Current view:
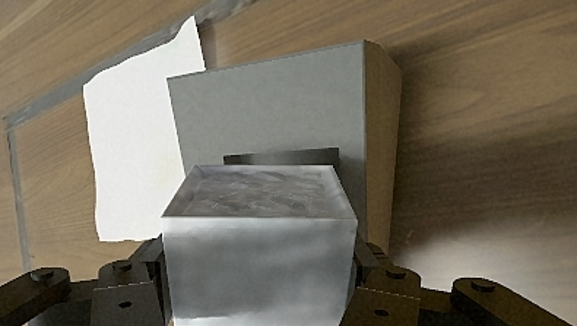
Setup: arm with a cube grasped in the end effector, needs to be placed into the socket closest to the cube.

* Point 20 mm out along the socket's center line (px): (265, 222)
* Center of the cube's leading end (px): (261, 225)
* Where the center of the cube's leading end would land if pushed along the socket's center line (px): (282, 207)
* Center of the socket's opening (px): (282, 209)
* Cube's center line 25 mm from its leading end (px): (259, 254)
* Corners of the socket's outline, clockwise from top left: (222, 155), (339, 147), (344, 264), (238, 257)
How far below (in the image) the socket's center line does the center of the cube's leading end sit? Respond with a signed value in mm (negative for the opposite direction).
-1
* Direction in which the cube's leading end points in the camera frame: [0.07, -0.49, 0.87]
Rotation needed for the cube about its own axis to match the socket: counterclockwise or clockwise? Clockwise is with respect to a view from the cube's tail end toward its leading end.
Counterclockwise
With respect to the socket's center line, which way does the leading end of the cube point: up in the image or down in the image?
Up
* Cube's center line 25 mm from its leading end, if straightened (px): (234, 247)
